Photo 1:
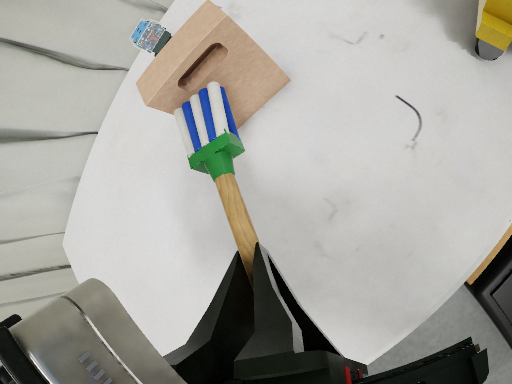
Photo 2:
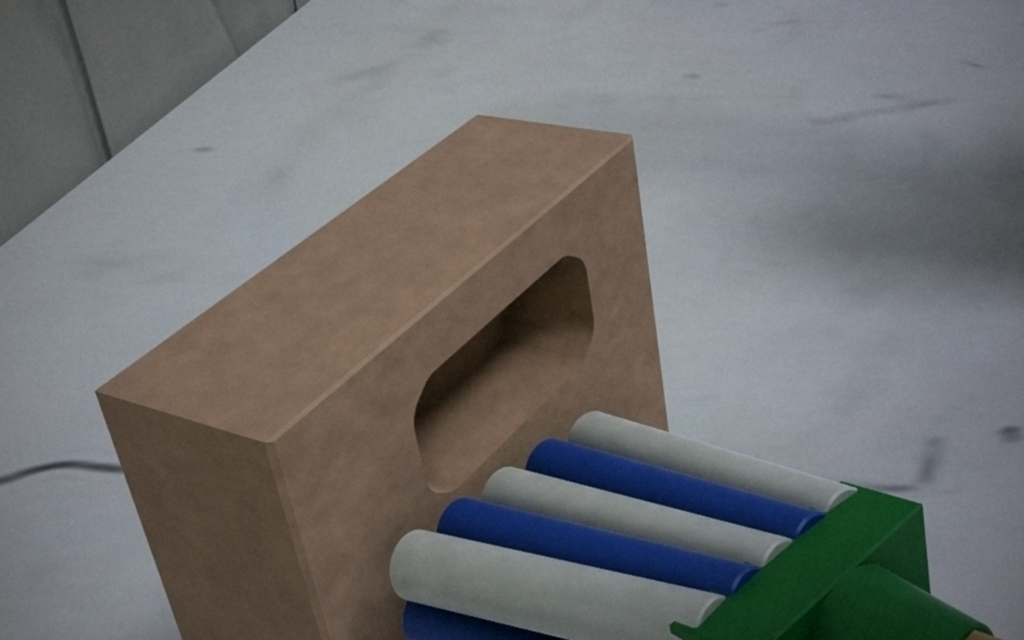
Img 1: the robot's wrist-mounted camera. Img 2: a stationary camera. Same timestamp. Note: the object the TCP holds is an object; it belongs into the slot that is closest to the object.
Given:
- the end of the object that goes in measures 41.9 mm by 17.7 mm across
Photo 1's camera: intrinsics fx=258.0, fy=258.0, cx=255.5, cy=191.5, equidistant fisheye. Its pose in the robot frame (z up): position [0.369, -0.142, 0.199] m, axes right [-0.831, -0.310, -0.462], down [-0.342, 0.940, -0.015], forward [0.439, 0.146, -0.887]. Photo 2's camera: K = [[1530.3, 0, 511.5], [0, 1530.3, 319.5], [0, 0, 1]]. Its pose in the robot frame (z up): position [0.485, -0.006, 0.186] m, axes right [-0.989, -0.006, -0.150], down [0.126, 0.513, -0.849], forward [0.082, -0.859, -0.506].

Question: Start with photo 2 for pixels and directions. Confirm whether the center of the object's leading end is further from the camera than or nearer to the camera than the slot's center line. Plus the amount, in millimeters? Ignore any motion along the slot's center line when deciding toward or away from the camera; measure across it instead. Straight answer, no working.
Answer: 9 mm nearer
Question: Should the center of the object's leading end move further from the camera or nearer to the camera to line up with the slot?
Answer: Further
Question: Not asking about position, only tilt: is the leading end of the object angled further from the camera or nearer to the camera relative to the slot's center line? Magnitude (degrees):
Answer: 11° further
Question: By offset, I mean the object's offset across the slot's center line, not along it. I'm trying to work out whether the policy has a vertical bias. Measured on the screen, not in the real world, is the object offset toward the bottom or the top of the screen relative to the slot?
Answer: Bottom
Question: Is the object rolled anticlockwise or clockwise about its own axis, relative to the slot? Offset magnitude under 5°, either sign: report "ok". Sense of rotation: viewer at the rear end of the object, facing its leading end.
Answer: ok
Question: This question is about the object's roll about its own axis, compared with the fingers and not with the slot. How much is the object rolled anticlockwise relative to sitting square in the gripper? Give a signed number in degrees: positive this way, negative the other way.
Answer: -1
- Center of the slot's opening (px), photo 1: (202, 67)
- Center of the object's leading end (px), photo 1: (198, 100)
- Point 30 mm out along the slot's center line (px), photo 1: (221, 92)
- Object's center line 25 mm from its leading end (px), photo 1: (206, 125)
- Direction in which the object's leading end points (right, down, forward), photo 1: [-0.35, -0.88, 0.31]
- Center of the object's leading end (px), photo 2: (506, 520)
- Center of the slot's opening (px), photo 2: (510, 369)
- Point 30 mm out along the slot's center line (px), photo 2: (698, 415)
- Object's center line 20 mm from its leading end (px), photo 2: (620, 563)
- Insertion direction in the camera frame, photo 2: [-0.82, -0.18, 0.54]
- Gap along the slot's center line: 11 mm
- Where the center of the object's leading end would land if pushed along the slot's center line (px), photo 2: (439, 500)
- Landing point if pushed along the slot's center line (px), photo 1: (192, 91)
